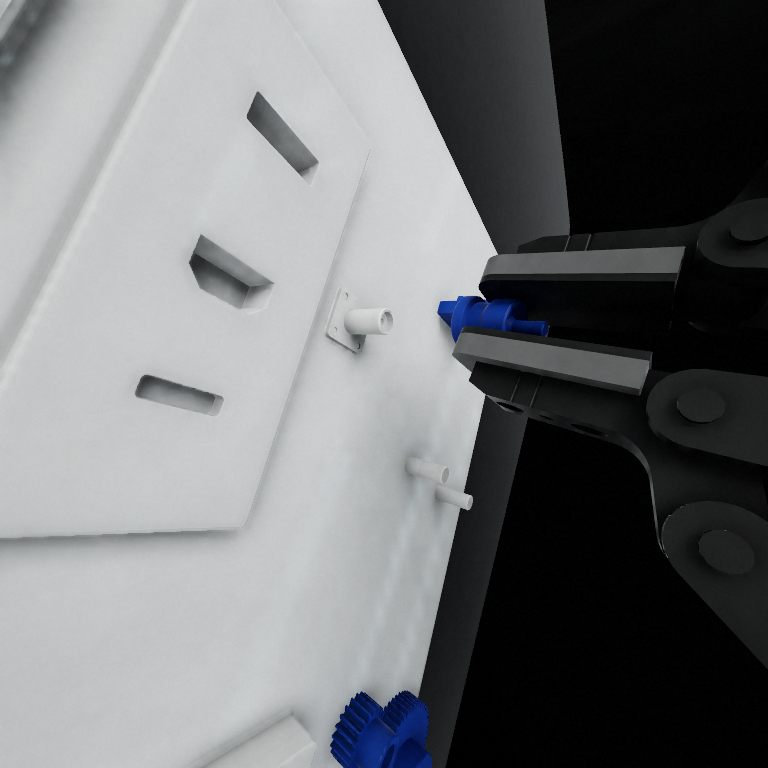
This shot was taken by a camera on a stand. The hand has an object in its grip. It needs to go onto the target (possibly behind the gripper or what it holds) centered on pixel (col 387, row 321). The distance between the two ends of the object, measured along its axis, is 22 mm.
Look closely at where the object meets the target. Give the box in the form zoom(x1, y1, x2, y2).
zoom(270, 150, 580, 460)
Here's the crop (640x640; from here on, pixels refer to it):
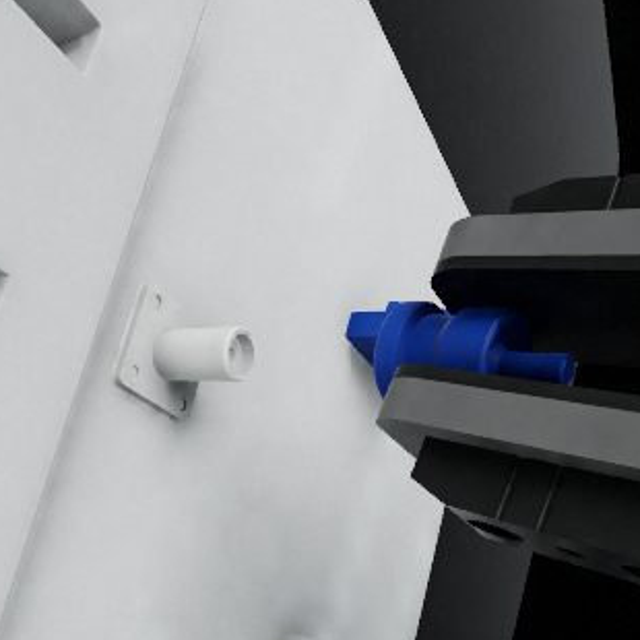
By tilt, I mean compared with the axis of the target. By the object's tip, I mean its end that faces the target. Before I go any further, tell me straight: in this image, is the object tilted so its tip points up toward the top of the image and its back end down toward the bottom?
Yes
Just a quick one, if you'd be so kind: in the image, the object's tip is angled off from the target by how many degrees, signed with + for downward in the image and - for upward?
-4°
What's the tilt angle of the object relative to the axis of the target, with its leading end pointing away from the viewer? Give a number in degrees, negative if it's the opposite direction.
9
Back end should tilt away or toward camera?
away
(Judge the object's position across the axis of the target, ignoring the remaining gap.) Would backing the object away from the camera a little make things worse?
Yes
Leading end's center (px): (403, 355)
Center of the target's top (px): (242, 354)
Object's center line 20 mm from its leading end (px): (554, 369)
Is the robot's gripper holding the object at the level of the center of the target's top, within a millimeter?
No
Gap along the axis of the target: 25.3 mm
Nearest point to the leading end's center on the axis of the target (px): (396, 353)
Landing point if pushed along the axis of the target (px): (250, 356)
